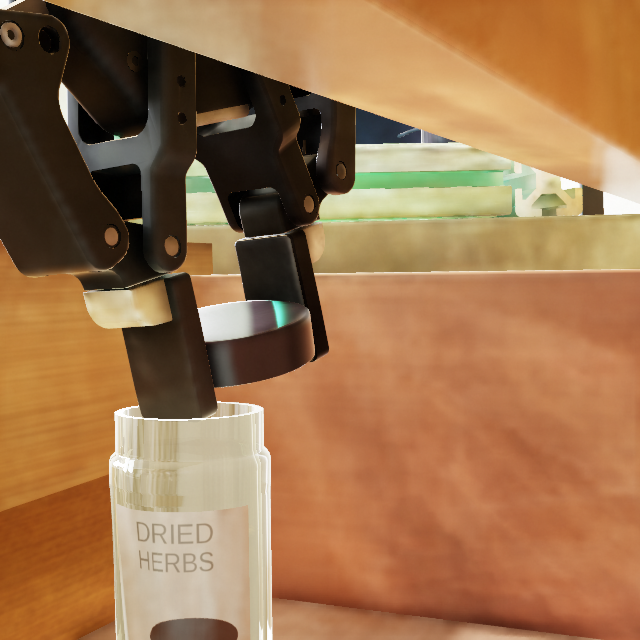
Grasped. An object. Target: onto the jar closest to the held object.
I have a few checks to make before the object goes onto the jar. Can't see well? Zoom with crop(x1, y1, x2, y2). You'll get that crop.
crop(10, 160, 370, 520)
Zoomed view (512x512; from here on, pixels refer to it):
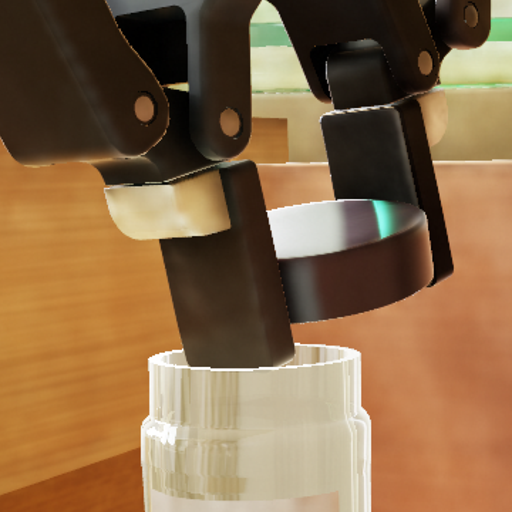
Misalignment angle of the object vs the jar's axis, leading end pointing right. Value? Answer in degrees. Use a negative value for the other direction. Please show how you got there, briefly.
Leading end at [320, 287]
10 mm back along its center line: [313, 237]
If it were straight, that would be at [318, 235]
The difference has a component of 5.9 px left
At about 5.24 px/mm, that's 5.9 / 5.24 = 1.1 mm
Its rear end leans asin(1.1 / 10) = 6° that way, so its leading end points right
Final answer: 6
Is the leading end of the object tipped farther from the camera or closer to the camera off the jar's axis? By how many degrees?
Farther, 11°
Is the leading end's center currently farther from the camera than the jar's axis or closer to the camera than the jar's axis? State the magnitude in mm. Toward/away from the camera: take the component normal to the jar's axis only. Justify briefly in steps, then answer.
Leading end at [320, 287], jar at [255, 354]
Gap along the axis ≈ 10.9 mm
Pushed straight on, it lands at [322, 344]
Its miss has a component of 8.1 px farther from the camera
Scale that way ≈ 0.64 px/mm
Offset = 8.1 / 0.64 = 12.7 mm
Final answer: Farther, 12.7 mm
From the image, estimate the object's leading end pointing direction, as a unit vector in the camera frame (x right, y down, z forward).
[0.12, 0.96, 0.24]
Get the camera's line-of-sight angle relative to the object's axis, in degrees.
74°
